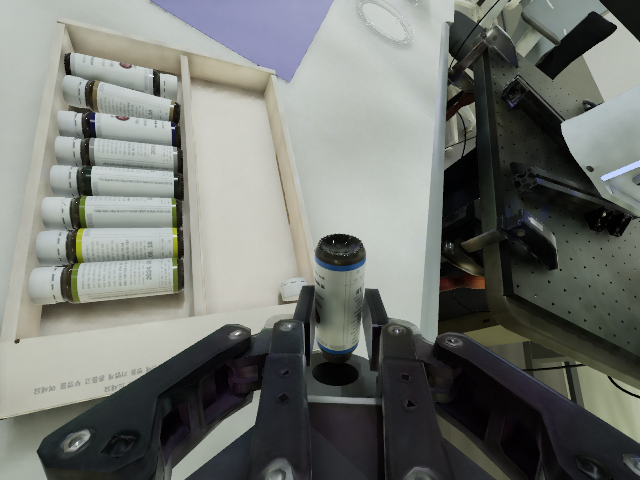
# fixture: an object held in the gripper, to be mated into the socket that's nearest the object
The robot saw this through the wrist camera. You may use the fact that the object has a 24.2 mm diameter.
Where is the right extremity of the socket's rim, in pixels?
(358, 373)

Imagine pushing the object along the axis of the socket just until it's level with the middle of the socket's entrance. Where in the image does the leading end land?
(336, 364)

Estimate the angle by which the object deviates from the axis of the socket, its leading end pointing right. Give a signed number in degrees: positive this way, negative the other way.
-0.6

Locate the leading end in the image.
(336, 349)

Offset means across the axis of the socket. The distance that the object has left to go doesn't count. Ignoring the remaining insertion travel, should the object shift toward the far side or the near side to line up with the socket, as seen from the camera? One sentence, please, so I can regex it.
It should shift toward the near side.

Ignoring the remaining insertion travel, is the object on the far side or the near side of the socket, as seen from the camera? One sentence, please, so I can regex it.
It is on the far side.

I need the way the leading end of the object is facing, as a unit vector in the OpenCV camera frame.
[0.00, 0.87, 0.49]

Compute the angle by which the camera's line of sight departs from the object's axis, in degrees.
40.4°

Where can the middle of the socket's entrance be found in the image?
(335, 372)

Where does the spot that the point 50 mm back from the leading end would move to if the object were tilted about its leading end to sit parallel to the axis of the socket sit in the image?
(338, 263)

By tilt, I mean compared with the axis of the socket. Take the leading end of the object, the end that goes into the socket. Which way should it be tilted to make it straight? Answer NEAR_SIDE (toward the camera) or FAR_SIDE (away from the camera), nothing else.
NEAR_SIDE

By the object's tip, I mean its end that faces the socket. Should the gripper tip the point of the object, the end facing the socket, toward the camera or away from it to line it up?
Toward the camera

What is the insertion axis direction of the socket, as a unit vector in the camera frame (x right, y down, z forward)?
[-0.01, 1.00, 0.08]

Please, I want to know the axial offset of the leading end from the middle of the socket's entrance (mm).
8.4 mm

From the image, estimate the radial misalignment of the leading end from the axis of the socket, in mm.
9.4 mm
